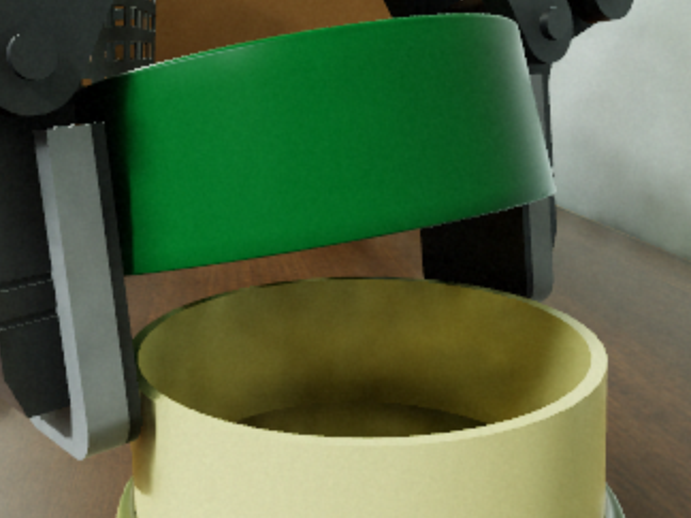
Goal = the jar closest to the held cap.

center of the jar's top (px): (356, 338)
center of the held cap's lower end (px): (304, 231)
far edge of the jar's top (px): (348, 275)
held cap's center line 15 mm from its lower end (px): (285, 129)
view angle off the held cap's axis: 87 deg
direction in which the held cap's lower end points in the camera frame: [0.18, 0.98, -0.02]
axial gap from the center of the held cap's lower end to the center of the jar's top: 13 mm
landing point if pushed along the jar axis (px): (307, 316)
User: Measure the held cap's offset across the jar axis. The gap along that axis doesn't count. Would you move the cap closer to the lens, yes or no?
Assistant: Yes
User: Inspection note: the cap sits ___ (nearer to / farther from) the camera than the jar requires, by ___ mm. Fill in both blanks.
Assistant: Farther from, 10 mm
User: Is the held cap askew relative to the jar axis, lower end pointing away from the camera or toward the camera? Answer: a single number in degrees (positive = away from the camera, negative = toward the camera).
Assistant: -9
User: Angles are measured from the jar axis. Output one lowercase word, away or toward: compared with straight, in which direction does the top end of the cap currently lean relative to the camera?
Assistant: away
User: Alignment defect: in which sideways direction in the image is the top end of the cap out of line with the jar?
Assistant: Left
